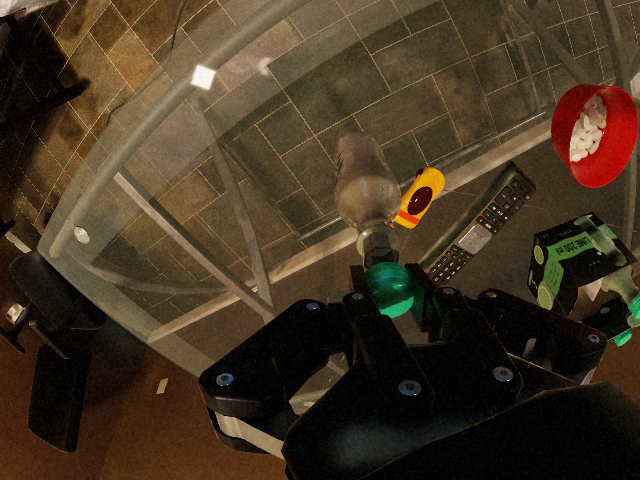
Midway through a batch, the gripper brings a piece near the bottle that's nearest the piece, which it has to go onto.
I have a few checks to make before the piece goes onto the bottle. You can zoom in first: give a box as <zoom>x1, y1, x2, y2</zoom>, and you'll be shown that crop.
<zoom>340, 220, 440, 320</zoom>
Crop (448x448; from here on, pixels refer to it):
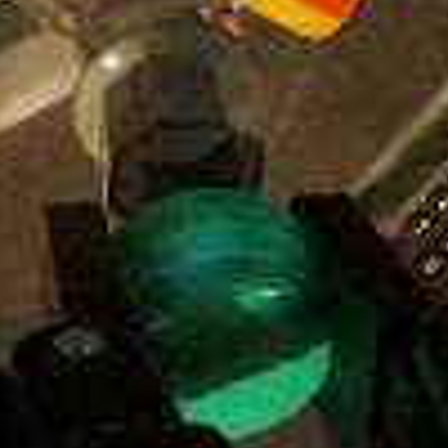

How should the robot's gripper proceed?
Move the piece 3.1 mm toward the camera. Then push it straight on.
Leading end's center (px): [201, 268]
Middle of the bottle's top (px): [186, 181]
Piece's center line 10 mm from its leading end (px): [214, 329]
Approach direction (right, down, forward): [0.03, -0.61, 0.80]
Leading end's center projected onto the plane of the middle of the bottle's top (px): [189, 199]
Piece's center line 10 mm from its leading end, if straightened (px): [213, 330]
